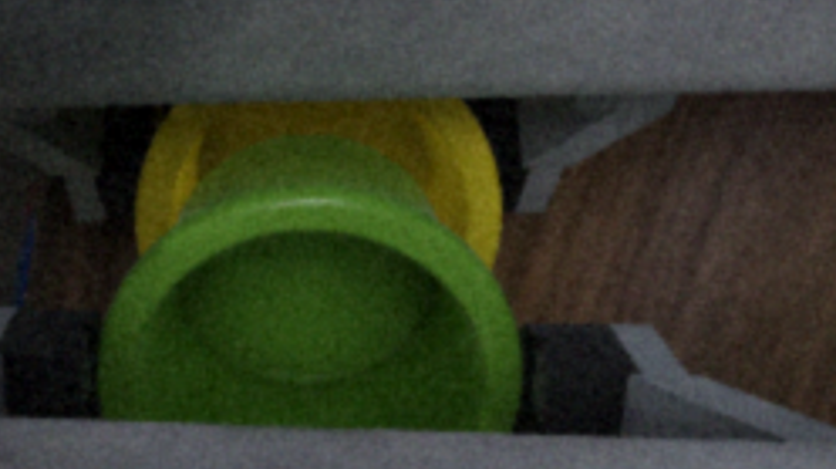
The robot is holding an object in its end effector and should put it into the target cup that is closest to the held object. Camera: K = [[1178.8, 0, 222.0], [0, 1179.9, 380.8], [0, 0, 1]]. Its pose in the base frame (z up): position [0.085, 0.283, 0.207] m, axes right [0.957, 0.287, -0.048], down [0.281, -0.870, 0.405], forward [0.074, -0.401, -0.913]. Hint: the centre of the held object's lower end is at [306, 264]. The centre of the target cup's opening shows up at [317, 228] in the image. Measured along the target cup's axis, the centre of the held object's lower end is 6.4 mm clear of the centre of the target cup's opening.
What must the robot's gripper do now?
Tilt the object's rear end 6° toward the viewer, pivoting on its leading end. Shift the object 2 mm to the right and 3 mm toward the viewer. Then guide it straight in.
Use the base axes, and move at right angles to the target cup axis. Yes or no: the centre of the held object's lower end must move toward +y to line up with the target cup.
yes
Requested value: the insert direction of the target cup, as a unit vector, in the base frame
[0.00, 0.00, -1.00]
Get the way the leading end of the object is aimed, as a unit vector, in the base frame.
[-0.02, 0.11, -0.99]
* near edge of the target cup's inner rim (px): [307, 76]
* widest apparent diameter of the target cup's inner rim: 300 px
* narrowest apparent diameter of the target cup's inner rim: 284 px
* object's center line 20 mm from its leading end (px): [306, 327]
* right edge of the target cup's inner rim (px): [468, 216]
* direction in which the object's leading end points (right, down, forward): [0.06, -0.50, 0.86]
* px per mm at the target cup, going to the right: 6.7
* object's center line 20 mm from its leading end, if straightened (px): [308, 312]
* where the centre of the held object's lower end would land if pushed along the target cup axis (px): [305, 250]
